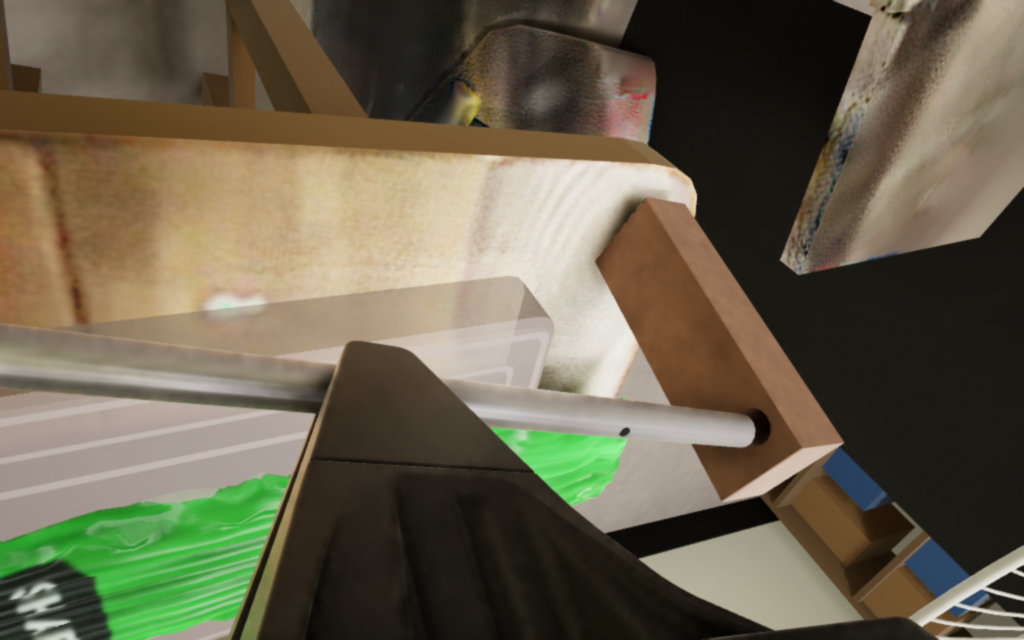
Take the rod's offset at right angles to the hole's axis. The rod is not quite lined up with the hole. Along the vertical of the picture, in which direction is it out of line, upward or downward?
Downward
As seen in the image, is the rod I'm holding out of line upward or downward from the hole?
downward
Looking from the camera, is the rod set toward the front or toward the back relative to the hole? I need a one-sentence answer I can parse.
It is set toward the front.
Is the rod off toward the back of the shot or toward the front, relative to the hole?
Toward the front
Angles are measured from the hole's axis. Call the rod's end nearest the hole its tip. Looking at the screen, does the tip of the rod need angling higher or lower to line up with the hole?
Higher
